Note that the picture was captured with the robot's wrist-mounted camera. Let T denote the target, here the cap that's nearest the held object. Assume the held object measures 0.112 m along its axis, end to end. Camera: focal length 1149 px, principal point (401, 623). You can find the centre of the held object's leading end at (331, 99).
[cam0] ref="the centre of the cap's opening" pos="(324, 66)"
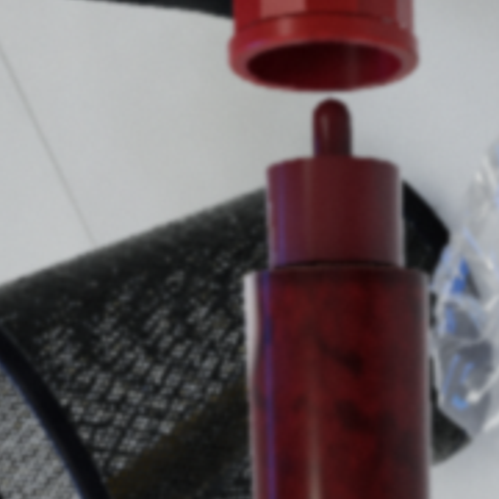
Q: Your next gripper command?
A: It's lined up and straight, so slide it straight in.
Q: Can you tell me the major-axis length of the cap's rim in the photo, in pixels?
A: 155 px
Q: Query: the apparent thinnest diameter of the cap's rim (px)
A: 47 px
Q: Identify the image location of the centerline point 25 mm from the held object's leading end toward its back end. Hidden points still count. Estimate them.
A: (340, 429)
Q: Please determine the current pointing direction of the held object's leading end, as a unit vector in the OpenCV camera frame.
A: [-0.02, -0.99, -0.17]
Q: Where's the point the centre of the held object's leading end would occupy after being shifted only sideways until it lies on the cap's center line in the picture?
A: (325, 98)
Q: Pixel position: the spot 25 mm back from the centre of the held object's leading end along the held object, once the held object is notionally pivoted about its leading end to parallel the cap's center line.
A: (343, 429)
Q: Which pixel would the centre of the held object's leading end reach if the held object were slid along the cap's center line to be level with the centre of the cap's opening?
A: (330, 67)
